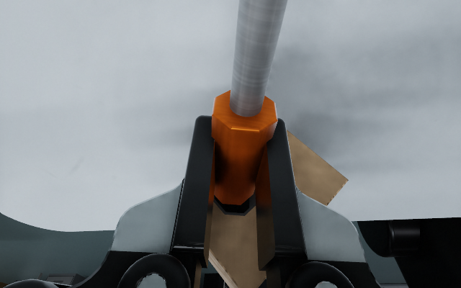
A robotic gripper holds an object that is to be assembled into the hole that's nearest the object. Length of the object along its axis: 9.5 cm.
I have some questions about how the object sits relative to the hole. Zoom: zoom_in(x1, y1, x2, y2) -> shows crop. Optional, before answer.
zoom_in(110, 60, 300, 250)
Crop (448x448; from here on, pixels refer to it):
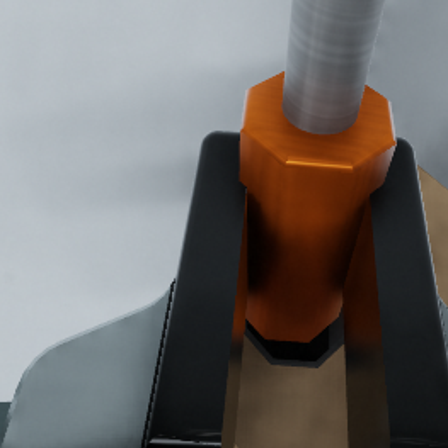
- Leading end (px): (288, 297)
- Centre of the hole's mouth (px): (296, 312)
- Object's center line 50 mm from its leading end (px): (334, 21)
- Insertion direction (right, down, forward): [-0.09, 0.55, 0.83]
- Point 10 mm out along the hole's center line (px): (302, 290)
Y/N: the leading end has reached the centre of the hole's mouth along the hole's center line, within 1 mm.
No
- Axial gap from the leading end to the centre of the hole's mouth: 9.9 mm
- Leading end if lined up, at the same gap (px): (302, 290)
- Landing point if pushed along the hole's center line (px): (283, 319)
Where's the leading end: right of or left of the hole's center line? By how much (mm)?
Left, 2.0 mm
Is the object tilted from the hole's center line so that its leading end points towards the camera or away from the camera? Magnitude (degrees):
Towards, 6°
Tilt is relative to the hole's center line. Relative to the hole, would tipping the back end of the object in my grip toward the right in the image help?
Yes
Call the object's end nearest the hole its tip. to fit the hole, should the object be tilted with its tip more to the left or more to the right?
left
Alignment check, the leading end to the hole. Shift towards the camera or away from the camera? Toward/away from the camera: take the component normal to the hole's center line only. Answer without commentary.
Away
